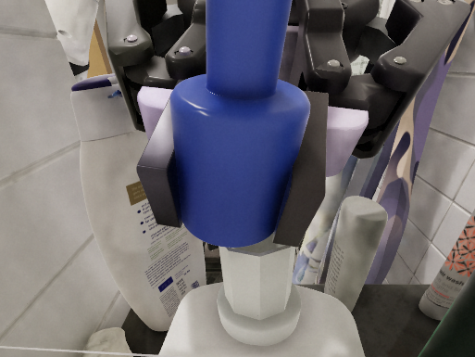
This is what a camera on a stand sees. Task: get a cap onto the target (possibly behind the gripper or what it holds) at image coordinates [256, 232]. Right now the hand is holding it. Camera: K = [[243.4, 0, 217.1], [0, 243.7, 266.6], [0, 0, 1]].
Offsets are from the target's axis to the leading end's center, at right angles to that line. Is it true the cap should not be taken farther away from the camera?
Yes

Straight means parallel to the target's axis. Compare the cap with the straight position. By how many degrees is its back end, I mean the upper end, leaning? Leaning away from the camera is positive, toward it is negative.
-11°

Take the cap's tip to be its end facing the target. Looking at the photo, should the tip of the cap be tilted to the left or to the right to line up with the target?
To the right.

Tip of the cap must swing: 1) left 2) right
2

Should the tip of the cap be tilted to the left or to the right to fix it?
The tip should be tilted to the right.

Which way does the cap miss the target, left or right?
left

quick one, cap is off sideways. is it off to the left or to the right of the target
to the left
